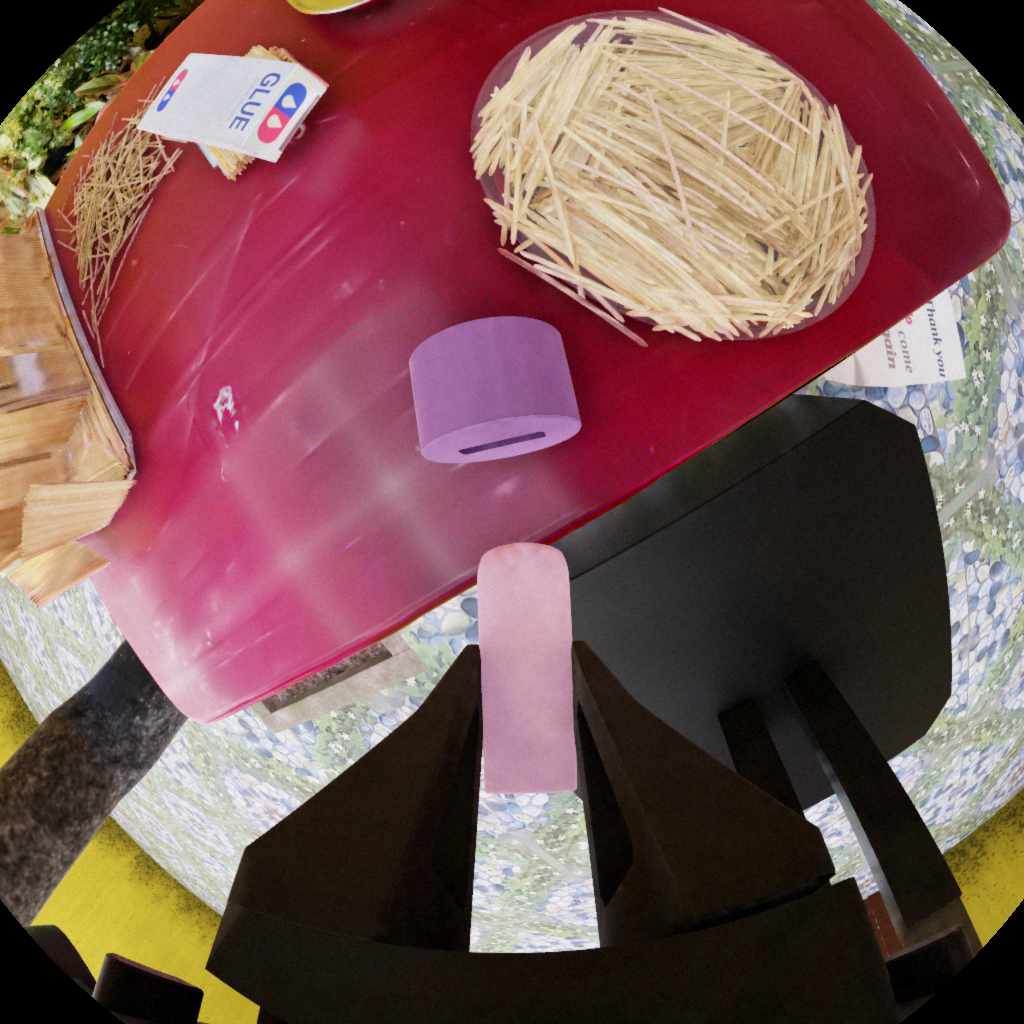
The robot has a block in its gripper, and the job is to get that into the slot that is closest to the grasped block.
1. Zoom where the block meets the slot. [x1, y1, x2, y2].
[170, 350, 690, 870]
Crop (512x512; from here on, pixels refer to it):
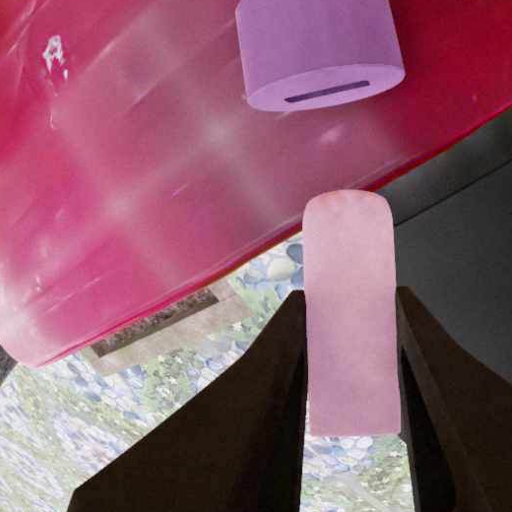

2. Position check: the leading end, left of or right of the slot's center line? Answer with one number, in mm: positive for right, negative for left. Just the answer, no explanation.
0.3

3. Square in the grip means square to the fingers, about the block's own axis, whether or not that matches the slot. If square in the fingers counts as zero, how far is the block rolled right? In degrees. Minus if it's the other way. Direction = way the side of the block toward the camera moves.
-1

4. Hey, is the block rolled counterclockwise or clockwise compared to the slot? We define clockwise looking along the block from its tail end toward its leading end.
clockwise

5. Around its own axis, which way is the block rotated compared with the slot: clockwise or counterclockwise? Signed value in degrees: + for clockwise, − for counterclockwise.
11

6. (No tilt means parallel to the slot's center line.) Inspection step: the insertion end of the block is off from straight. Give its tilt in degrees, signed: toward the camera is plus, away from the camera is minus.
-12°

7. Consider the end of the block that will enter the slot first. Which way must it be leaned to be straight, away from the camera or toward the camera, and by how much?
Toward the camera, 12°

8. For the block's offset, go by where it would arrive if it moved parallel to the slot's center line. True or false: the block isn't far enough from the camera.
True

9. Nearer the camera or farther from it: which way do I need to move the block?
Farther from it.
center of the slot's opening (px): (327, 91)
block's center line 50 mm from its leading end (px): (353, 377)
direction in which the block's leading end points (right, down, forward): [-0.04, -0.96, 0.27]
